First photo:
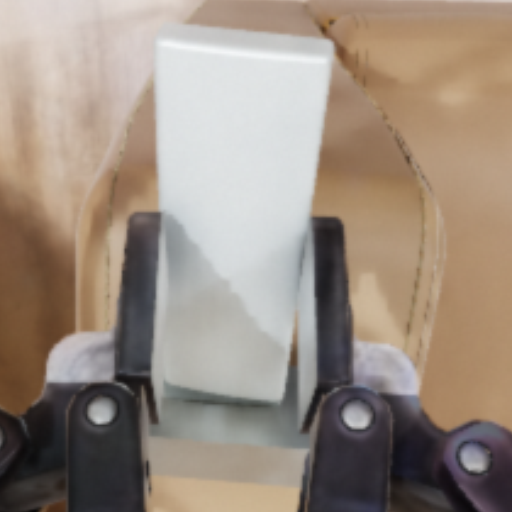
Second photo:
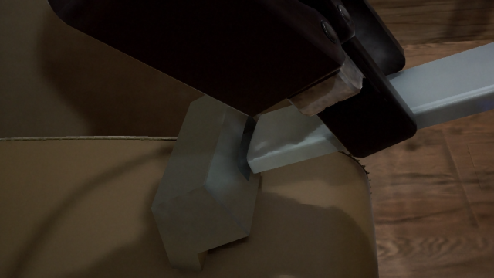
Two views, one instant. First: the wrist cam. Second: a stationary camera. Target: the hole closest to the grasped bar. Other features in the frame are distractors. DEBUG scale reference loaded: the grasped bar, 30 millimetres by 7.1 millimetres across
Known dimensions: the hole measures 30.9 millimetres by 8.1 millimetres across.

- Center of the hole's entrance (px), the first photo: (221, 391)
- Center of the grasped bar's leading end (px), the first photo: (224, 386)
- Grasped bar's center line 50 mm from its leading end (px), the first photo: (232, 227)
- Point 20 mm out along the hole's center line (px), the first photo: (223, 346)
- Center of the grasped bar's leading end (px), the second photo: (255, 141)
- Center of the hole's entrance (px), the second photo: (248, 144)
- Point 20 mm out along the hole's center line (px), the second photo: (296, 123)
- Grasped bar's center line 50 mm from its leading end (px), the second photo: (395, 100)
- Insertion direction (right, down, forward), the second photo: [-0.82, 0.36, 0.44]
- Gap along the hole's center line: 3.6 mm
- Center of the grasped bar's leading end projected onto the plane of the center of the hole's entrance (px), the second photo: (247, 145)
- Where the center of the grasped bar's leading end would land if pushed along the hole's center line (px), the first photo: (223, 393)
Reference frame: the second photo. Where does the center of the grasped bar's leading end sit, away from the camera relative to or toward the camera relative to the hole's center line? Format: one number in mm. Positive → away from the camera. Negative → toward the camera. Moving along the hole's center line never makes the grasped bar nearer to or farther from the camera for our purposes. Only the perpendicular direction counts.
-0.9
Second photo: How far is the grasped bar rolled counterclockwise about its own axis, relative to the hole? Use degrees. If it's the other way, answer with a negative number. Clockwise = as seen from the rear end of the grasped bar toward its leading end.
-6.3
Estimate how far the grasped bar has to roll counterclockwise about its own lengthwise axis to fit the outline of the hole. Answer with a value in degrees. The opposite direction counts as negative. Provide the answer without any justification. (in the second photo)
6.3
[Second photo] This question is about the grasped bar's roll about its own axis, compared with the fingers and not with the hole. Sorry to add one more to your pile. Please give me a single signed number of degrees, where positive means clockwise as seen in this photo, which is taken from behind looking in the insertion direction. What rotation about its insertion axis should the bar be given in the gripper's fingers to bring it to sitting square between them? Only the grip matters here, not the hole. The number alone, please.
-9.3
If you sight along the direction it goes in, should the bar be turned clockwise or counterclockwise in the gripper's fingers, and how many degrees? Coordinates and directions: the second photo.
Counterclockwise, 9.3 degrees
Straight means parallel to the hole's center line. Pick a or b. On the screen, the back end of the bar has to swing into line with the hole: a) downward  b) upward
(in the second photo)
b
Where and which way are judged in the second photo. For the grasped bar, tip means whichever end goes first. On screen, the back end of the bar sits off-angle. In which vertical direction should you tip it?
Up
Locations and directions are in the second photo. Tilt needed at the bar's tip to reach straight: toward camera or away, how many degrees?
Away, 4.3°
